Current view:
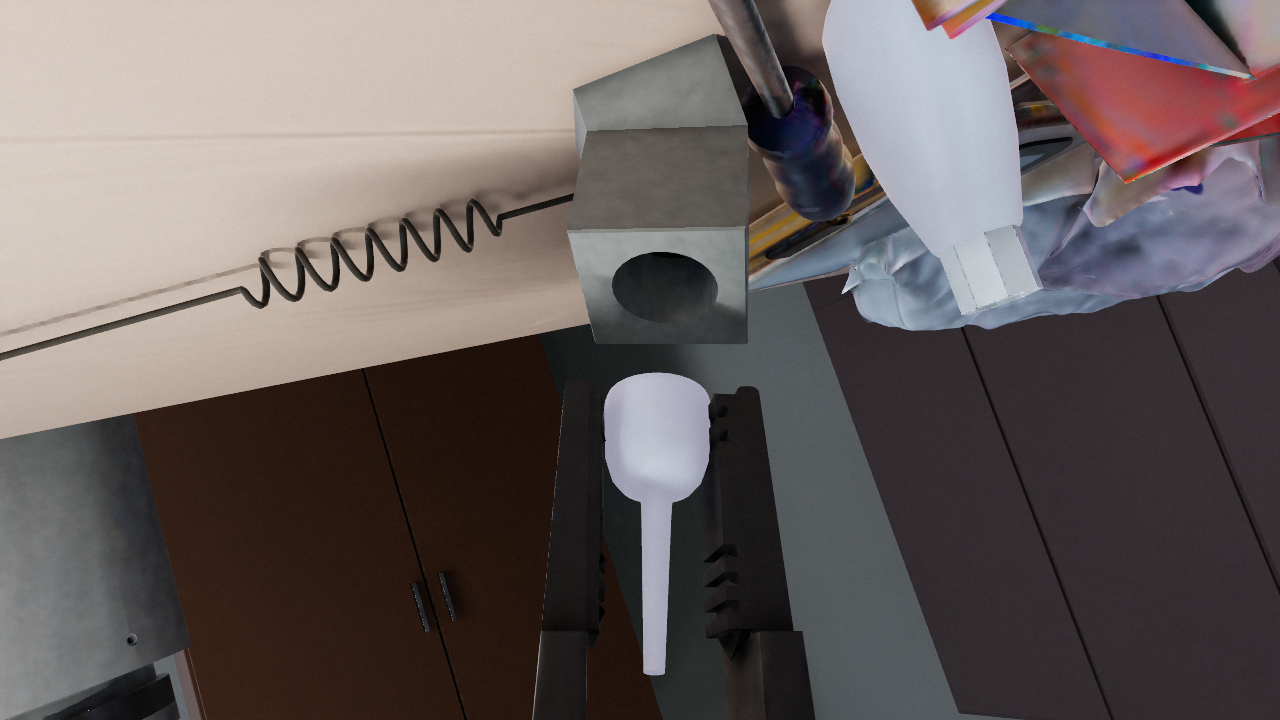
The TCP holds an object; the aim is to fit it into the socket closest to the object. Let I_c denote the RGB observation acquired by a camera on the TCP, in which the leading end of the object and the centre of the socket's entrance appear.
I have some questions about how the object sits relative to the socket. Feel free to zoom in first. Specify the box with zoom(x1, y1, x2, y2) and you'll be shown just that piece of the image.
zoom(370, 50, 1040, 720)
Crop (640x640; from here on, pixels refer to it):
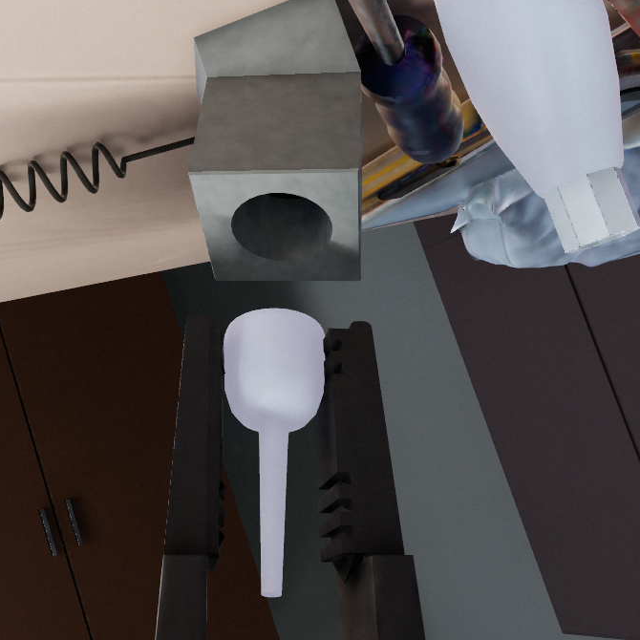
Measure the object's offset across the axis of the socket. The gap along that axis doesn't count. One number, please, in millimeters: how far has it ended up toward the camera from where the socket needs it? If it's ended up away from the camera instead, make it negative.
-8.2 mm
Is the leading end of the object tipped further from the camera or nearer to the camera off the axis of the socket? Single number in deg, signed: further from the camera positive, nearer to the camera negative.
-2
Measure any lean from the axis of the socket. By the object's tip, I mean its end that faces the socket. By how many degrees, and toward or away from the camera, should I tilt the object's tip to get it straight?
2 degrees, away from the camera.
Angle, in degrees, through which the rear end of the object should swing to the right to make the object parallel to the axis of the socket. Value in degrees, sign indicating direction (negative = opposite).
-4
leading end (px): (274, 335)
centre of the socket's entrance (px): (281, 228)
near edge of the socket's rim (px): (284, 192)
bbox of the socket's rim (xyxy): [230, 192, 332, 261]
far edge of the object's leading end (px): (272, 360)
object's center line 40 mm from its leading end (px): (272, 560)
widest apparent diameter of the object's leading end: 101 px
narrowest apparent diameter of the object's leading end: 53 px
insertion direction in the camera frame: [0.09, -0.80, 0.59]
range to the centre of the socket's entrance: 14.4 cm
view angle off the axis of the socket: 48°
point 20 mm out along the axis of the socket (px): (273, 316)
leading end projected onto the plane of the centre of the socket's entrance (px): (282, 256)
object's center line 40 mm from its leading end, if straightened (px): (254, 556)
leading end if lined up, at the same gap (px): (273, 308)
